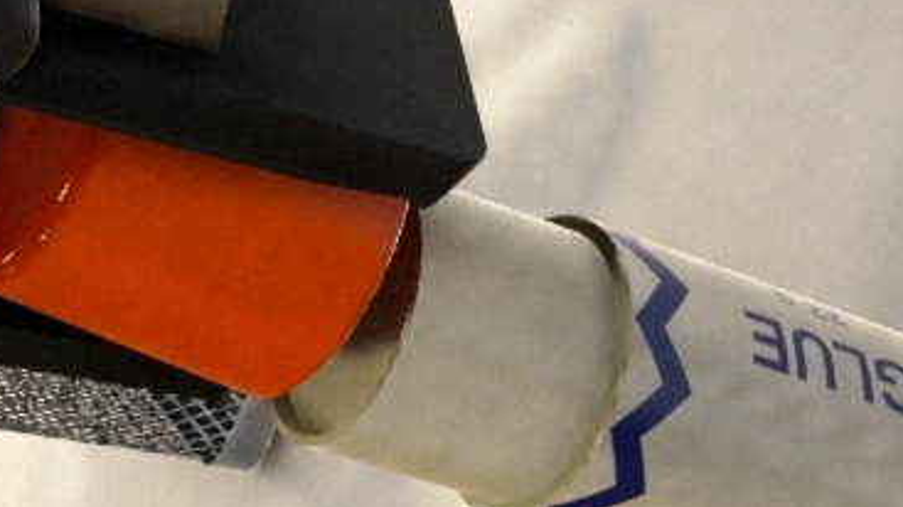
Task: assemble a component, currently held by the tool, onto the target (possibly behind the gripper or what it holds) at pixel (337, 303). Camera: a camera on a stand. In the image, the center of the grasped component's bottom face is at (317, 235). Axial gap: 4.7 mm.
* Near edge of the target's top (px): (408, 328)
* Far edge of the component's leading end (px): (252, 217)
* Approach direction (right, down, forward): [0.84, 0.30, 0.45]
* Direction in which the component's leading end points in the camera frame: [0.83, 0.38, 0.40]
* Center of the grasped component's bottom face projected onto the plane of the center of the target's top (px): (367, 252)
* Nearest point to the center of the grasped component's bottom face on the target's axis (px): (288, 287)
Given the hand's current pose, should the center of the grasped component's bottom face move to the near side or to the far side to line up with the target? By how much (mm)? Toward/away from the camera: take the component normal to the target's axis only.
2.1 mm to the far side
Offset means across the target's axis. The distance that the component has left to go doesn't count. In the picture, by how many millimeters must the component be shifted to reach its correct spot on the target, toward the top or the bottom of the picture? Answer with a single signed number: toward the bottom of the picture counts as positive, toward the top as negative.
+4.6 mm
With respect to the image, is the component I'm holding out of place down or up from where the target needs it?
up
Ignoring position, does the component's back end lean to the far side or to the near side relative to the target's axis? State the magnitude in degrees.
3 degrees to the far side
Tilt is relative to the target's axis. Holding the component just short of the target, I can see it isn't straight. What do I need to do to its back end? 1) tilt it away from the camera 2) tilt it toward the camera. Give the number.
2
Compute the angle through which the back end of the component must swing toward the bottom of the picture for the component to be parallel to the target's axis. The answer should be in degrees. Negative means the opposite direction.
4
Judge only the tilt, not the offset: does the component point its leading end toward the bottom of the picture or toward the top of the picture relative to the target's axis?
Down
